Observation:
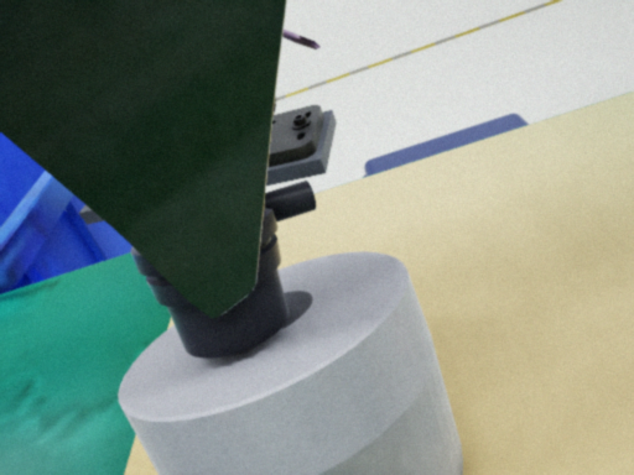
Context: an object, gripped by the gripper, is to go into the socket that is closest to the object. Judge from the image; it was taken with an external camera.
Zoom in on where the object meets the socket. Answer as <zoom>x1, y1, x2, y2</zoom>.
<zoom>100, 175, 400, 475</zoom>
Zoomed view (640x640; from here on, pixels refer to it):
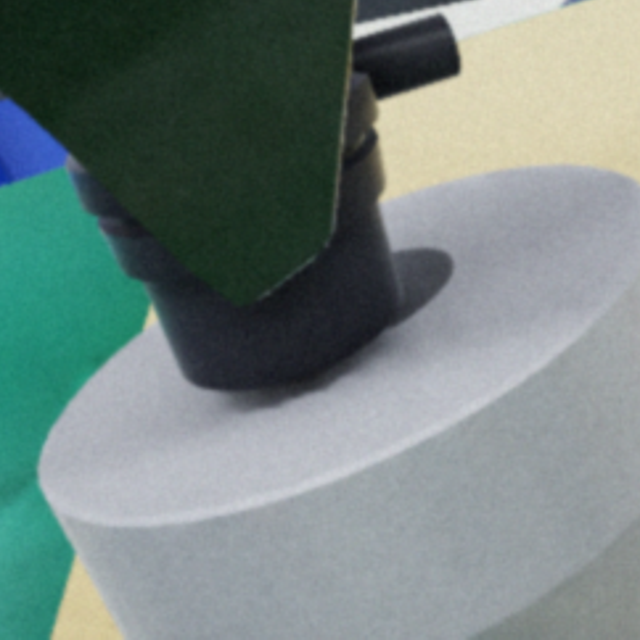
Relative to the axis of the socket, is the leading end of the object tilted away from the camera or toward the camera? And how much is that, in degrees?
away, 5 degrees
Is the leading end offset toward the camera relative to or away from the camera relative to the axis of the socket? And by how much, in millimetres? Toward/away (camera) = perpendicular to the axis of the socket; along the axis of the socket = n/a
toward, 8.1 mm
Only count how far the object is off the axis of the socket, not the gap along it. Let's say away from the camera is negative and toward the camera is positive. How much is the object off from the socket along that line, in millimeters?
+8.1 mm
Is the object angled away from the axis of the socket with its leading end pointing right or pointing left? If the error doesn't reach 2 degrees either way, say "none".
left
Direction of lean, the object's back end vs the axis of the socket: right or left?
right
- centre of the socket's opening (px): (348, 303)
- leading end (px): (292, 325)
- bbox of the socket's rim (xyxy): [242, 248, 453, 368]
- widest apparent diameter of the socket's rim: 231 px
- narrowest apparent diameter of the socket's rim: 76 px
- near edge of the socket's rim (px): (368, 340)
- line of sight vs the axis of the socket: 71 degrees
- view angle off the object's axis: 66 degrees
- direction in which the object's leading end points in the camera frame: [0.25, 0.92, 0.30]
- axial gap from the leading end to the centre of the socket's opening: 3.5 mm
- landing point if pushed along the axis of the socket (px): (303, 349)
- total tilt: 8 degrees
